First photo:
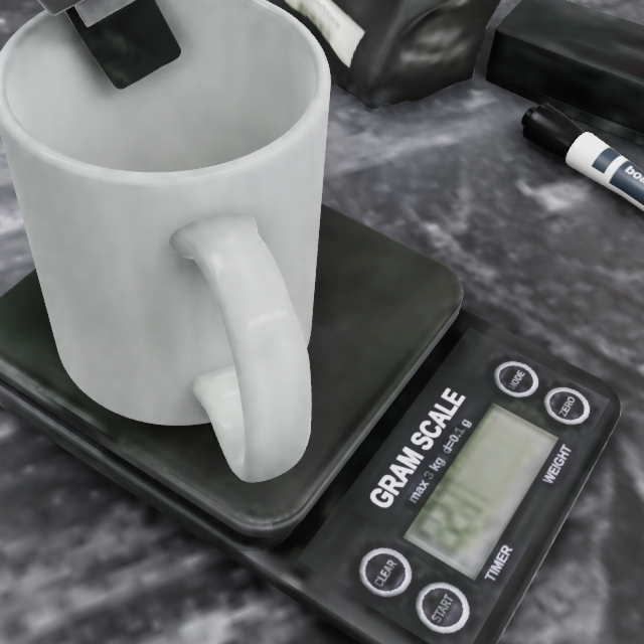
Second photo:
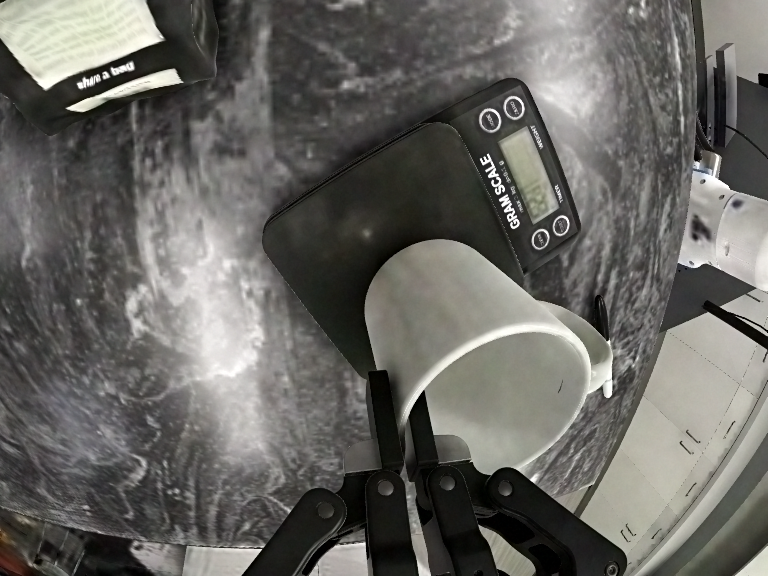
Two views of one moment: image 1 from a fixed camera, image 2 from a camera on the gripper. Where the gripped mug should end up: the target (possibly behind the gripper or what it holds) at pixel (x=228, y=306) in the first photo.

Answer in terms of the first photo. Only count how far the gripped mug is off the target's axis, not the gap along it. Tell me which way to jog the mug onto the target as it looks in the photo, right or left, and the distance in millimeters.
Right, 14.1 millimeters
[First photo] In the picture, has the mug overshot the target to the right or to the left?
It has overshot to the left.
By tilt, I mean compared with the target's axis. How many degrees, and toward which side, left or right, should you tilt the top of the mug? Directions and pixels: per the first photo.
1.6 degrees, right
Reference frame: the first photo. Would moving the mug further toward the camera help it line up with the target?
No
